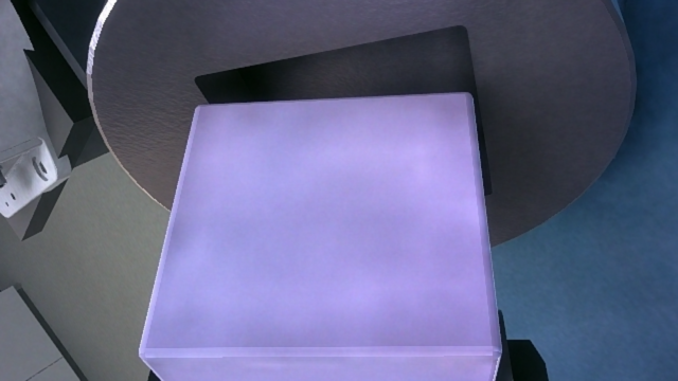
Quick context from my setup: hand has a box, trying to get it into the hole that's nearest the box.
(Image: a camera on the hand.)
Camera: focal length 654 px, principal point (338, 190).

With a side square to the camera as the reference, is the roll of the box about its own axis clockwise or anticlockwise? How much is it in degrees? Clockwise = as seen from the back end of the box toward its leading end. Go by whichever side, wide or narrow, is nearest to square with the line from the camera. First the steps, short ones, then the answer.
Across its leading end, its midline runs from (226, 181) to (465, 174)
Square to the camera, that would run from (223, 173) to (463, 183)
So it's rolled about 7° anticlockwise
Answer: 7 degrees anticlockwise
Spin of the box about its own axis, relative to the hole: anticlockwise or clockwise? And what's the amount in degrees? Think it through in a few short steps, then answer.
Across its leading end, its midline runs from (226, 181) to (465, 174)
Matched to the hole, that would run from (232, 194) to (464, 161)
So it's rolled about 10° clockwise
Answer: 10 degrees clockwise
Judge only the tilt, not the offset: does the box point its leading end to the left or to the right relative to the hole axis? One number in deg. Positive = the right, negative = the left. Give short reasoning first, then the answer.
Leading end at (343, 178)
30 mm back along its center line: (337, 304)
If it were straight, that would be at (337, 305)
The difference has a component of 0.6 px to the right
At about 5.34 px/mm, that's 0.6 / 5.34 = 0.1 mm
Its back end leans asin(0.1 / 30) = 0° that way
Answer: 0
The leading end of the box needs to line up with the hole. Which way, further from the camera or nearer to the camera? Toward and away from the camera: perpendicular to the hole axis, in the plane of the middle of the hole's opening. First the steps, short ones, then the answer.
Leading end at (343, 178), hole at (356, 140)
Gap along the axis ≈ 7.3 mm
Pushed straight in, it lands at (344, 151)
Its miss has a component of 11.6 px further from the camera
Scale that way ≈ 2.96 px/mm
Offset = 11.6 / 2.96 = 3.9 mm
Answer: nearer
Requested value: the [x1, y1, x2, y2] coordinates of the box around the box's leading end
[194, 88, 472, 243]
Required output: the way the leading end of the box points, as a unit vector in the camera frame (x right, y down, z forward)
[0.04, -0.80, 0.60]
